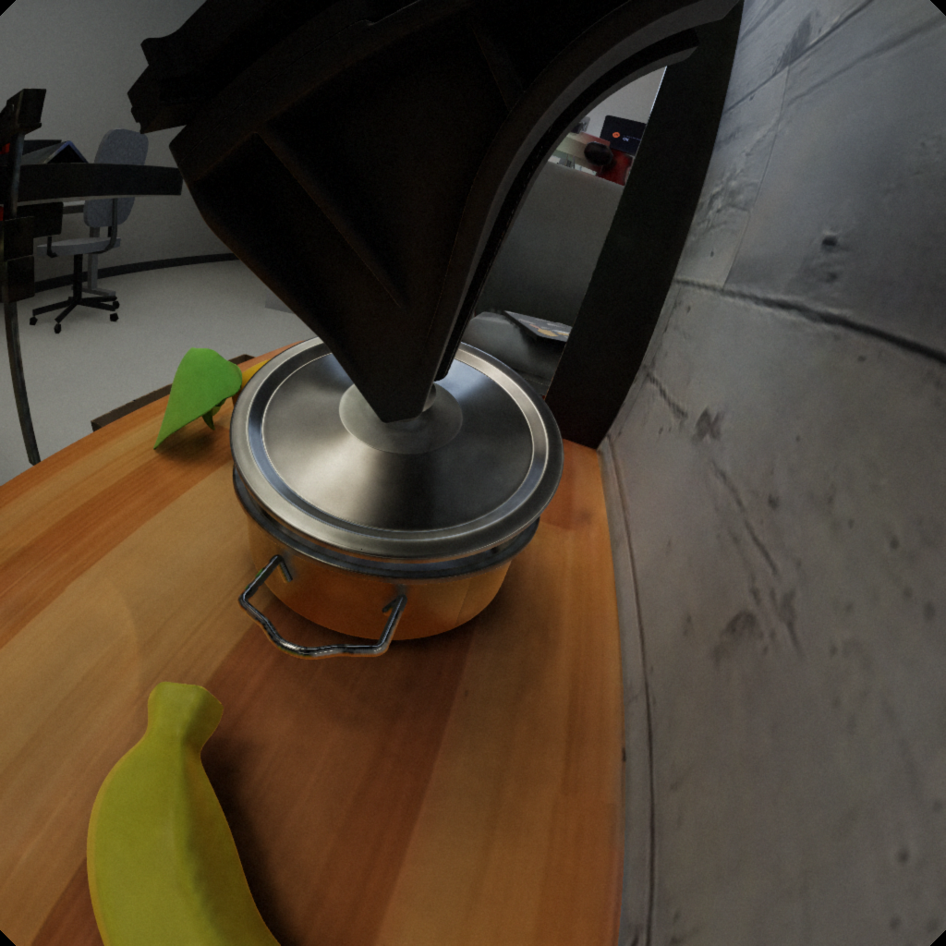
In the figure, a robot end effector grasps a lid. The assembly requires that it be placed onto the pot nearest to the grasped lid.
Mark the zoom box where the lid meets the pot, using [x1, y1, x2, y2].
[40, 100, 570, 630]
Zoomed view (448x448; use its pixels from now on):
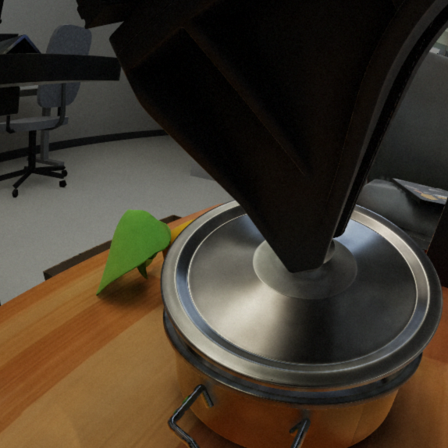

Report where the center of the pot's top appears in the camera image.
[296, 311]

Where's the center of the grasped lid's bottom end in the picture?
[304, 270]

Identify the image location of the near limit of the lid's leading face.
[286, 392]

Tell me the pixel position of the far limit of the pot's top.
[305, 261]

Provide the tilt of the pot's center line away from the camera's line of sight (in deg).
60 degrees

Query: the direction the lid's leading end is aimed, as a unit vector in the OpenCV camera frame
[-0.21, 0.67, 0.71]

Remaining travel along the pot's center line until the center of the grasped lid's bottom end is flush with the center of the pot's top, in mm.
17.6 mm

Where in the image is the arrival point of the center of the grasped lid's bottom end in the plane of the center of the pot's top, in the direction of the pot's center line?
[296, 313]

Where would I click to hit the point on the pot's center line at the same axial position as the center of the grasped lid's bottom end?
[304, 268]

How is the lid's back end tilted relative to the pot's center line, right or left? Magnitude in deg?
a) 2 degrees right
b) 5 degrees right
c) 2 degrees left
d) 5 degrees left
c

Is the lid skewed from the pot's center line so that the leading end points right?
yes

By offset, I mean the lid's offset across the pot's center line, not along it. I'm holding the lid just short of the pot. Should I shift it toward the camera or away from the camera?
I should shift it away from the camera.

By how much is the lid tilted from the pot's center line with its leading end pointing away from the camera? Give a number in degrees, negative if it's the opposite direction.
17
